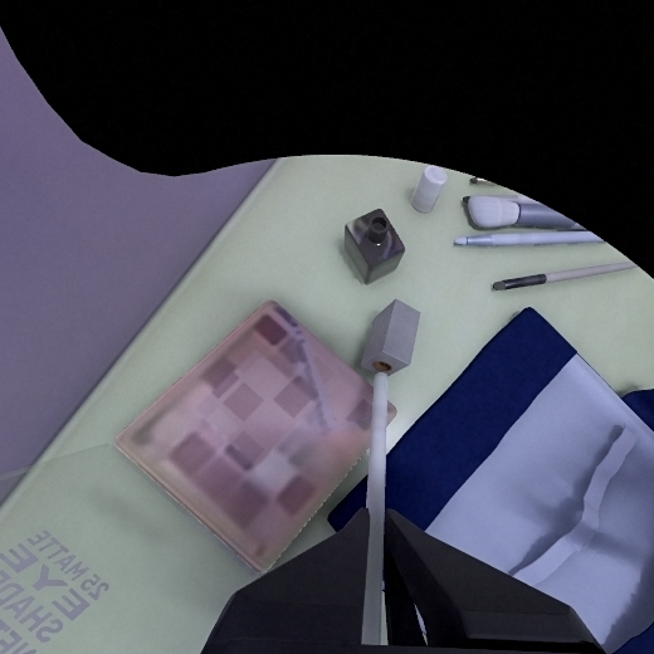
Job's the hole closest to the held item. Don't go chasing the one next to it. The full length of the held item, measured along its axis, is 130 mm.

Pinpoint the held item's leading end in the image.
(381, 375)

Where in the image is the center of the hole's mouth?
(382, 366)

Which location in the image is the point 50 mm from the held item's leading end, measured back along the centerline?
(377, 466)

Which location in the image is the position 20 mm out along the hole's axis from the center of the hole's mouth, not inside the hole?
(373, 400)

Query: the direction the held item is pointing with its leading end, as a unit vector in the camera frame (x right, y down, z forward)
[0.05, -0.75, 0.66]

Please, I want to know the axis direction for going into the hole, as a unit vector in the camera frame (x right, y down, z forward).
[0.23, -0.85, 0.47]

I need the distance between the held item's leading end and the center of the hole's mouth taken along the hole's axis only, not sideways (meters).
0.0034 m

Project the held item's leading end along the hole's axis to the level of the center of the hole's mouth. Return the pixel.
(382, 369)

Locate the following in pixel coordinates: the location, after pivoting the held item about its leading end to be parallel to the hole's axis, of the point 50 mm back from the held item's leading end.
(357, 469)

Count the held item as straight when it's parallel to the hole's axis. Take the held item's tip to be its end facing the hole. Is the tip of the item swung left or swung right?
It's swung left.

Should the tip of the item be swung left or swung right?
It should be swung right.

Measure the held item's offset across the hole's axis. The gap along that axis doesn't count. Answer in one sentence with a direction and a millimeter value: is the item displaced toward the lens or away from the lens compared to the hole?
It is displaced 3.5 mm away from the lens.

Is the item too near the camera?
No

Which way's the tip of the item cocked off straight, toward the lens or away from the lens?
Away

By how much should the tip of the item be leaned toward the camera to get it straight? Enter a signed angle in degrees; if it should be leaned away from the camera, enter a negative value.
13°

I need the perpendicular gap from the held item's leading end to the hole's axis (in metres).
0.0036 m
